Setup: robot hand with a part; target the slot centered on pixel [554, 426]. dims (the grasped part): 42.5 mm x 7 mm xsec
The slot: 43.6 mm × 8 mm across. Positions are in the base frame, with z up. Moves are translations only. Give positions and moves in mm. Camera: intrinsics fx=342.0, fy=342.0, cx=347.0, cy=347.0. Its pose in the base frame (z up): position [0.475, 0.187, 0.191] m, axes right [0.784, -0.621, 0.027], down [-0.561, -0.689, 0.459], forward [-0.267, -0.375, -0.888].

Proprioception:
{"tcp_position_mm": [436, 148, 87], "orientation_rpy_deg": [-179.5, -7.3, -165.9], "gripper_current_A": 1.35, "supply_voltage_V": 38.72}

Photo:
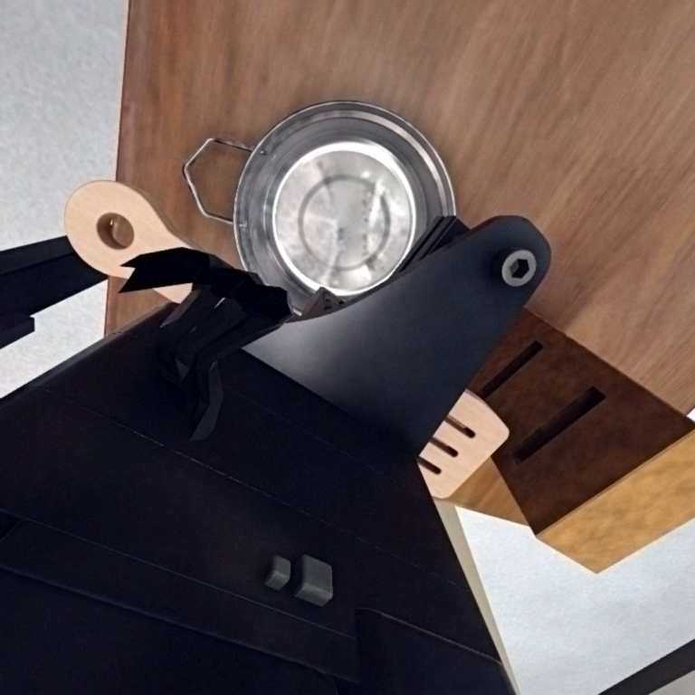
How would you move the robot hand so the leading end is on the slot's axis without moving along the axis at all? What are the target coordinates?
[463, 155, 75]
